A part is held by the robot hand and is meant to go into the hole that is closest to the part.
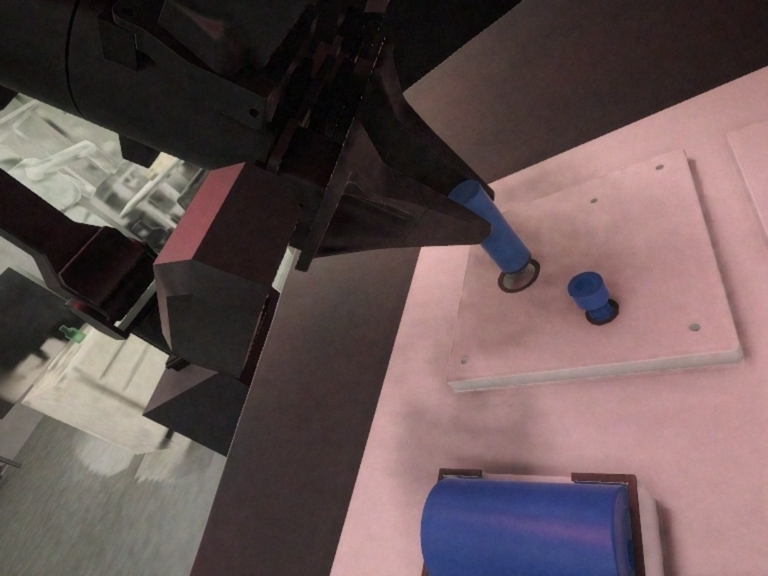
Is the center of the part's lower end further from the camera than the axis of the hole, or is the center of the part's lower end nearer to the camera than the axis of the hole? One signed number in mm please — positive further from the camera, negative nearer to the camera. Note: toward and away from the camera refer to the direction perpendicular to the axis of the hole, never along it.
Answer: -0.8
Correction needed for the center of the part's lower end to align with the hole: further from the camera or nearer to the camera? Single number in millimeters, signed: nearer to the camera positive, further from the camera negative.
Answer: -0.8
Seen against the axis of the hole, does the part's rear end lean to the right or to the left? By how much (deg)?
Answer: 2 degrees left
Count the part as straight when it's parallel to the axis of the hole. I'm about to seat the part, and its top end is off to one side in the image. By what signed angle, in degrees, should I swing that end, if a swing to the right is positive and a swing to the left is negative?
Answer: 2°
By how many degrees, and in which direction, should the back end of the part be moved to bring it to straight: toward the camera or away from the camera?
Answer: 4°, away from the camera
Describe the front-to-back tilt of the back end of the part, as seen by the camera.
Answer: Leaning toward the camera
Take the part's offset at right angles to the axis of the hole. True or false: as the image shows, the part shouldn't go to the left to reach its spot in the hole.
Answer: False
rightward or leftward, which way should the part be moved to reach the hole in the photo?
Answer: leftward
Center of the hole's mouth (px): (518, 275)
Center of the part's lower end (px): (515, 261)
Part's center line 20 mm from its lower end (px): (496, 236)
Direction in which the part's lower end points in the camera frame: [0.63, 0.54, 0.56]
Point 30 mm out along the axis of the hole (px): (488, 235)
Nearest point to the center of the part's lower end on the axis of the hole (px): (509, 264)
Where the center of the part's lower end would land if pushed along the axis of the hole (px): (524, 272)
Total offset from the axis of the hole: 3.1 mm
